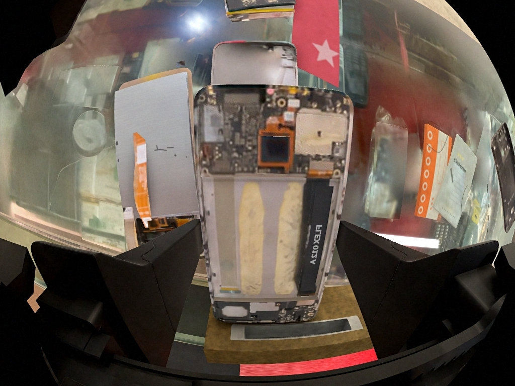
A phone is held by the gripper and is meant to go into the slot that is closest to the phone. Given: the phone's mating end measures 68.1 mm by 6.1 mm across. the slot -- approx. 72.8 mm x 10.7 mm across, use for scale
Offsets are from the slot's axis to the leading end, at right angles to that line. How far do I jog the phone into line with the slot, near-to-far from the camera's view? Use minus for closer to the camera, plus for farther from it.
-3.5 mm
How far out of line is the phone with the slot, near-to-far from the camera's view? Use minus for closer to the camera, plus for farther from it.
+3.5 mm
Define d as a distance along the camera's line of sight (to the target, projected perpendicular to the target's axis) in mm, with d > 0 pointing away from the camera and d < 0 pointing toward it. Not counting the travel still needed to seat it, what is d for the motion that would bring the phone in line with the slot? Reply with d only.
-3.5
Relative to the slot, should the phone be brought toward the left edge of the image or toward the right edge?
It should be brought toward the right edge.
